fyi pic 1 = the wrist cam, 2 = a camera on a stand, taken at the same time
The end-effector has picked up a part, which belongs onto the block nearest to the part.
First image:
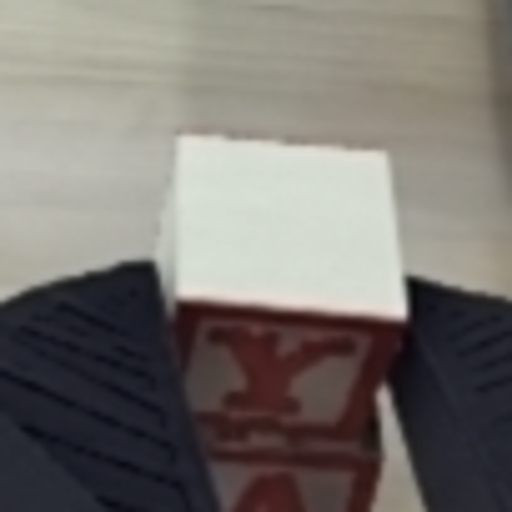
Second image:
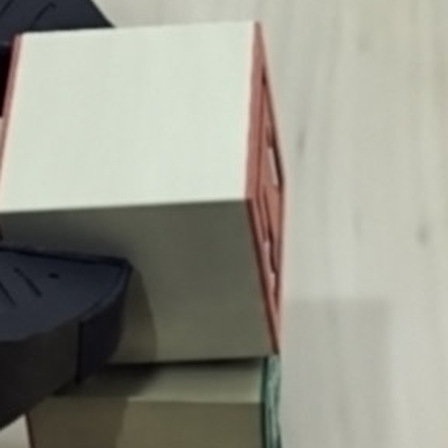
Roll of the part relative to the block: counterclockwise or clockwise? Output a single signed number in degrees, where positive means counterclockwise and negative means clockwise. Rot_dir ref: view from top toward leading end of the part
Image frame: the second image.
0.9
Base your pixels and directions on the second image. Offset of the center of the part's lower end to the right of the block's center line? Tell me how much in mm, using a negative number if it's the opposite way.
1.9
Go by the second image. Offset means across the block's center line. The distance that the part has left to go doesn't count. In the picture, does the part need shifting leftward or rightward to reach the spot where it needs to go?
It needs shifting leftward.
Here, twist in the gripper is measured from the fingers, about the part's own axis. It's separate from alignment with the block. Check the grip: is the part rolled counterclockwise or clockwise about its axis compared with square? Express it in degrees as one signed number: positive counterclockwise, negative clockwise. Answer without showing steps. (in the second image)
-4.4
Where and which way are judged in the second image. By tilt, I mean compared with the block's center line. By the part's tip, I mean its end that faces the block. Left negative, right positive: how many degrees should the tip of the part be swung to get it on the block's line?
-5.7°
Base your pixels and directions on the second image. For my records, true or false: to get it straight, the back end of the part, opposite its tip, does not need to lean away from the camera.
False
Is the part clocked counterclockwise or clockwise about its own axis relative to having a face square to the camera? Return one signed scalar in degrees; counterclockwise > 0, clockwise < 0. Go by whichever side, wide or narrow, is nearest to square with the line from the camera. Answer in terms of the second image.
-13.7
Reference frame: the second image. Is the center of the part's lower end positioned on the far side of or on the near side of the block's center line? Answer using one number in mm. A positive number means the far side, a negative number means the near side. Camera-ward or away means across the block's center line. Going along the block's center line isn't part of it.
3.8
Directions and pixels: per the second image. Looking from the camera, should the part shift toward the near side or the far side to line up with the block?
Near side
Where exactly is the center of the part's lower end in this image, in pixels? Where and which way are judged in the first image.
x=249, y=347
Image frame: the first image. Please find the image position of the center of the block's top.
x=275, y=369
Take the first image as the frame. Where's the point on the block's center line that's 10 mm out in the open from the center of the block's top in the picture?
x=283, y=324
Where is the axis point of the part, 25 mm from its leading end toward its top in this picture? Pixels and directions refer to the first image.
x=281, y=239
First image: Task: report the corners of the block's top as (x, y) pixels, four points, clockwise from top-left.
x=175, y=288, x=368, y=300, x=386, y=460, x=173, y=445
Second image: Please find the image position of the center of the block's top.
x=154, y=311
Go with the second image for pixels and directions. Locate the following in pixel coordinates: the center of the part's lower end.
x=166, y=271
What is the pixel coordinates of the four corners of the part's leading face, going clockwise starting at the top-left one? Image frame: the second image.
x=60, y=193, x=286, y=181, x=279, y=357, x=37, y=368
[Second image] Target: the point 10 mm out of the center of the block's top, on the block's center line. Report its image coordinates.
x=149, y=256
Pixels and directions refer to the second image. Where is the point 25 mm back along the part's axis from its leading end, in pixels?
x=134, y=136
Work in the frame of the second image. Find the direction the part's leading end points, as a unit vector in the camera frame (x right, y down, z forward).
[0.08, 0.65, 0.76]
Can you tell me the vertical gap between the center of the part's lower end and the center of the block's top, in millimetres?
3.1 mm
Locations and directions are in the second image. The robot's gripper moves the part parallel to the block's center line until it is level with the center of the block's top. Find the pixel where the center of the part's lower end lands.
x=167, y=288
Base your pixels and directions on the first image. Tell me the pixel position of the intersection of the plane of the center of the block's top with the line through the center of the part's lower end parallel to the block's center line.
x=247, y=361
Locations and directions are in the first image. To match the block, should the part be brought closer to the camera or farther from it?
Closer
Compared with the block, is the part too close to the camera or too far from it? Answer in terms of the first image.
Too far
